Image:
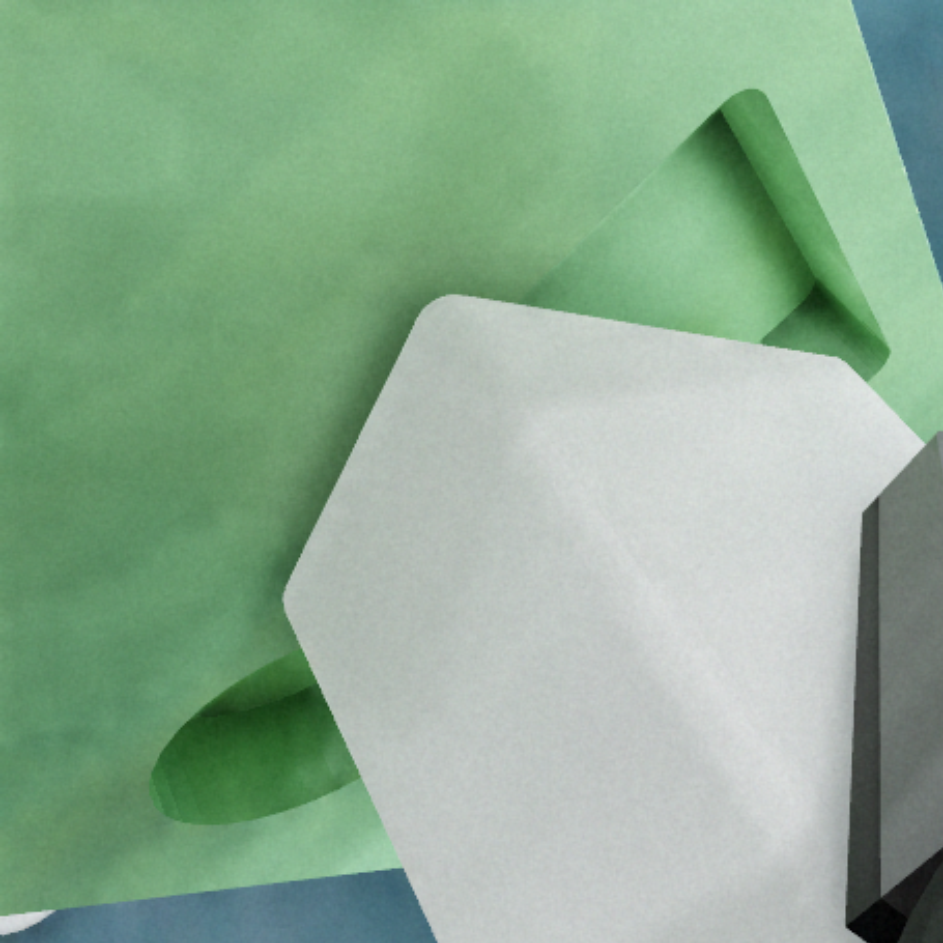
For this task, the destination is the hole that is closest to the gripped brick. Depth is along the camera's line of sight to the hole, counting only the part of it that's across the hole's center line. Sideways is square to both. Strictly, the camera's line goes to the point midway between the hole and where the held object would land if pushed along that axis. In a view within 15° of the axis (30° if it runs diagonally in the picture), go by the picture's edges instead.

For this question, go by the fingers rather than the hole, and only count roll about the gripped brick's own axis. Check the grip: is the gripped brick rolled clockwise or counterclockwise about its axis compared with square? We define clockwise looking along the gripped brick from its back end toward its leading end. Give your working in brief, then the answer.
Across its leading end, its midline runs from [514, 574] to [680, 321]
Square in the fingers, that would run from [503, 574] to [690, 323]
So it's rolled about 5° counterclockwise
Answer: Counterclockwise

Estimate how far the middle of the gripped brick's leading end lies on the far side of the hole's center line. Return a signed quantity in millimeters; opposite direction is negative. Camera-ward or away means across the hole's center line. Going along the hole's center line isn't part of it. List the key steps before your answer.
Leading end at [590, 458], hole at [711, 371]
Gap along the axis ≈ 2.6 mm
Pushed straight in, it lands at [573, 436]
Its miss has a component of 37.0 px closer to the camera
Scale that way ≈ 6.63 px/mm
Offset = 37.0 / 6.63 = 5.6 mm
Answer: -5.6

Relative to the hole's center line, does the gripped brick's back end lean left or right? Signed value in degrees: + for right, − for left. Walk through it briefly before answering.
Leading end at [590, 458]
30 mm back along its center line: [828, 786]
If it were straight, that would be at [832, 783]
The difference has a component of 5.2 px left
At about 15.8 px/mm, that's 5.2 / 15.8 = 0.3 mm
Its back end leans asin(0.3 / 30) = 1° that way, so its leading end points right
Answer: -1

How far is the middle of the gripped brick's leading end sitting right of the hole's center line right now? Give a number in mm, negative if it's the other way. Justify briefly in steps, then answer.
Leading end at [590, 458], hole at [711, 371]
Gap along the axis ≈ 2.6 mm
Pushed straight in, it lands at [573, 436]
Its miss has a component of 147.8 px left
Scale that way ≈ 12.36 px/mm
Offset = 147.8 / 12.36 = 12.0 mm
Answer: -12.0

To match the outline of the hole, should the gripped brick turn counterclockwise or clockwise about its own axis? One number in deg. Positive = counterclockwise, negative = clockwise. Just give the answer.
-24

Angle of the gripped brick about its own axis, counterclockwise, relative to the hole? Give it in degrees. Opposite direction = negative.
24

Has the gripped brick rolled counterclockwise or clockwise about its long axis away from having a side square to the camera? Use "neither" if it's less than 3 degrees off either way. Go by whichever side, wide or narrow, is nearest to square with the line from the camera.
Counterclockwise

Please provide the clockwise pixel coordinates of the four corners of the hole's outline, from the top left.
[424, 391], [755, 71], [894, 357], [686, 542]

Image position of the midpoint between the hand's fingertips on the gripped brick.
[858, 773]

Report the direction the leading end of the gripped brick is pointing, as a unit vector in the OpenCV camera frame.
[-0.53, -0.71, 0.46]

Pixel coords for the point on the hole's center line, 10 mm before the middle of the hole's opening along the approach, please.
[783, 452]

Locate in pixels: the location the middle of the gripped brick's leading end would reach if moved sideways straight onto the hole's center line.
[729, 391]

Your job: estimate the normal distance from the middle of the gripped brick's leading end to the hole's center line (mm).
13.2
